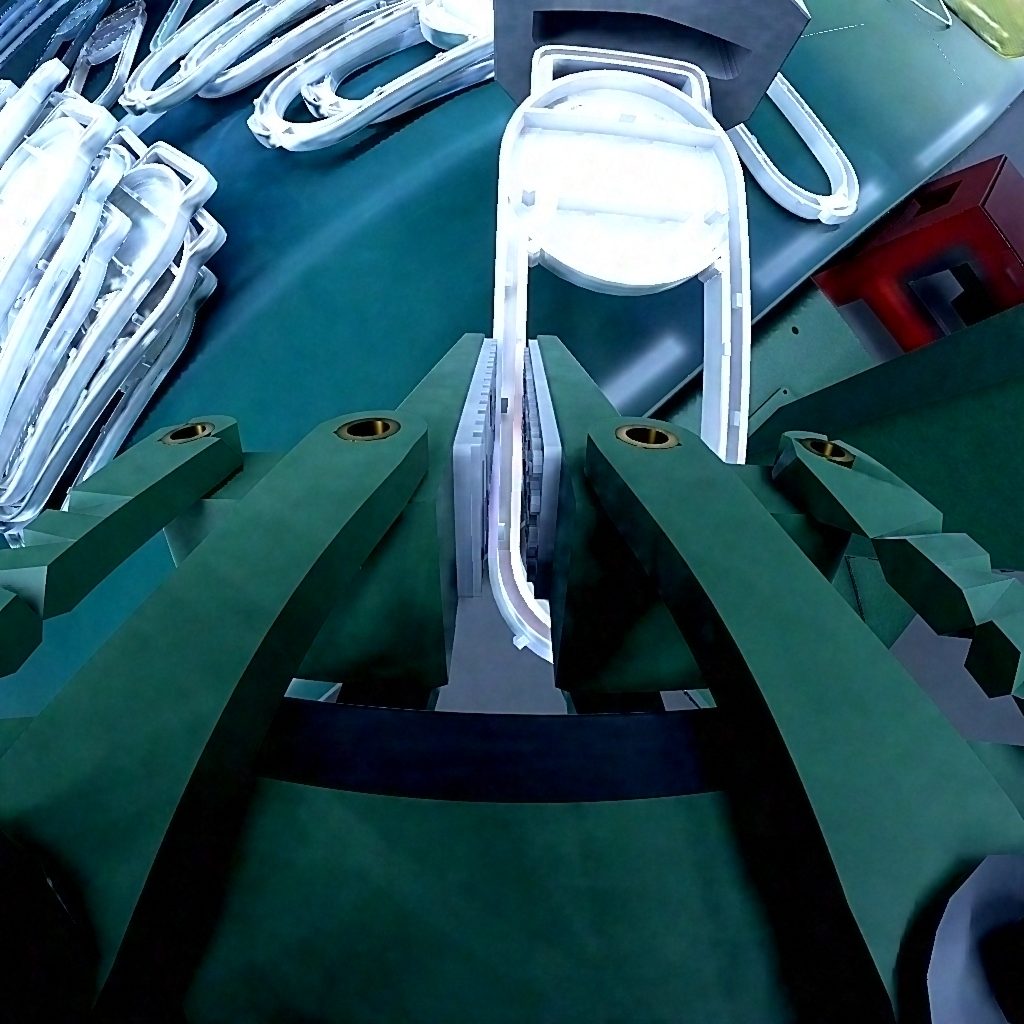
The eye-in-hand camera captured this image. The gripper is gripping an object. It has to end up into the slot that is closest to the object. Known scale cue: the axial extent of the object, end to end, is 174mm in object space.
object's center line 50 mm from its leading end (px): (624, 208)
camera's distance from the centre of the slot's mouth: 17.3 cm

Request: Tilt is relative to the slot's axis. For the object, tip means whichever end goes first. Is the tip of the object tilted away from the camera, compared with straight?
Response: No

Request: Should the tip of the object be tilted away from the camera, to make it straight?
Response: Yes
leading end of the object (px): (618, 61)
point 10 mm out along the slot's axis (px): (646, 57)
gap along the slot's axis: 11.7 mm

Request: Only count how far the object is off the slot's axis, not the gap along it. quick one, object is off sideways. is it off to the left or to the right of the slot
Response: to the left

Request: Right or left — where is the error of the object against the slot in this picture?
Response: Left

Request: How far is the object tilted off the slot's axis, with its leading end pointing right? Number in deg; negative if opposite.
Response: 1
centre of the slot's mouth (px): (643, 38)
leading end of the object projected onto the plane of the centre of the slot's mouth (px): (616, 40)
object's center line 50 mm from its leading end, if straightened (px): (625, 187)
